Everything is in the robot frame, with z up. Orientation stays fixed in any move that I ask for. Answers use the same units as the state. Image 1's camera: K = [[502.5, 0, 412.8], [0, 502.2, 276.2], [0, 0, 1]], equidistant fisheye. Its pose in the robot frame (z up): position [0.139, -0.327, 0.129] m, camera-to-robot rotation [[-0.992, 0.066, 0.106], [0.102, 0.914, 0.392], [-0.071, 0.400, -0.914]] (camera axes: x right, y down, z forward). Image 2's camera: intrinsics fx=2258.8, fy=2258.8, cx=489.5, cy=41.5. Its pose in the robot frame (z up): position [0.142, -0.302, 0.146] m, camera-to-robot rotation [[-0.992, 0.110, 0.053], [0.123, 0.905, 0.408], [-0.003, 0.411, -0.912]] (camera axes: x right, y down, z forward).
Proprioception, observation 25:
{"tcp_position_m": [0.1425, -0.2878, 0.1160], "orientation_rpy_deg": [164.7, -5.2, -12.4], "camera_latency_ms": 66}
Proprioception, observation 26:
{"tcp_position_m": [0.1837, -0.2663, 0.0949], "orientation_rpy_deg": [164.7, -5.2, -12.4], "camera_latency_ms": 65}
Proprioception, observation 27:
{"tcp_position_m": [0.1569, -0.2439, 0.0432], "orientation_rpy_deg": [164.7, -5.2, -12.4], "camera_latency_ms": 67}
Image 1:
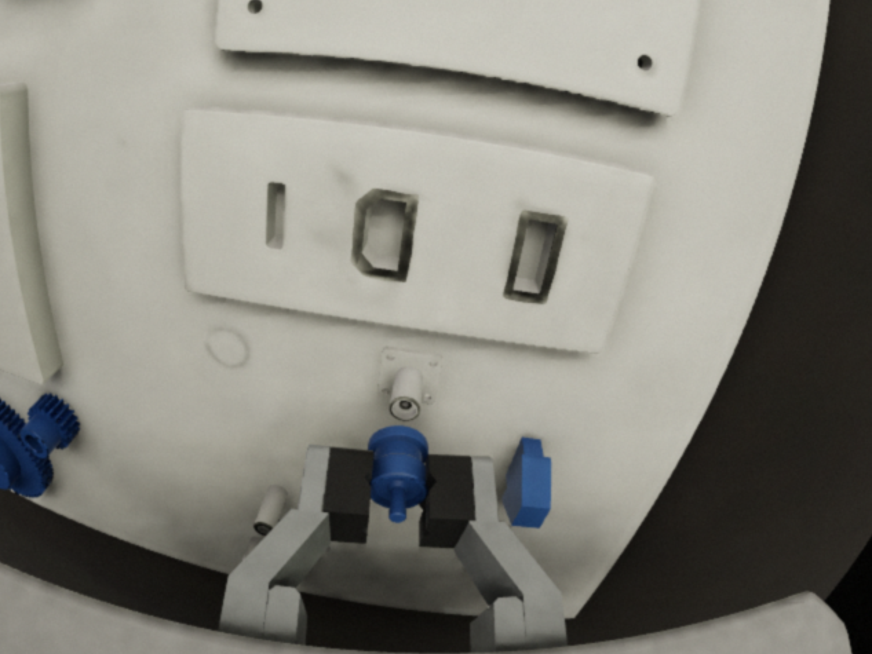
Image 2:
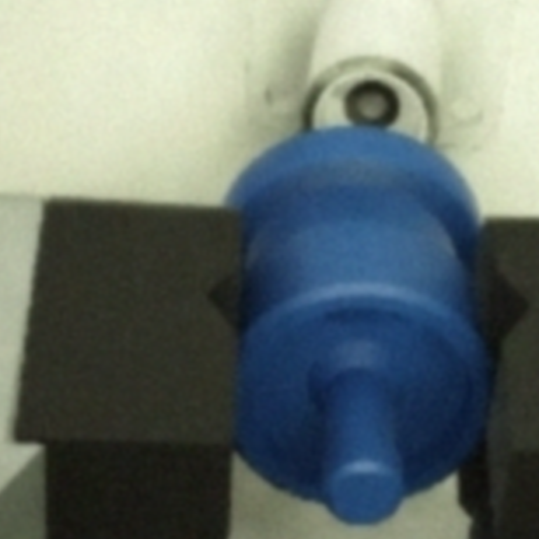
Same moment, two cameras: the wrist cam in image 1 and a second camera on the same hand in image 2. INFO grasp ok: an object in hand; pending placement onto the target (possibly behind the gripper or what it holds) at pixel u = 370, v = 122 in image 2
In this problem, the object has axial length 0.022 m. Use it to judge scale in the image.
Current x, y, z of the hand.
[0.1569, -0.2439, 0.0432]
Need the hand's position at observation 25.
[0.1425, -0.2878, 0.1160]
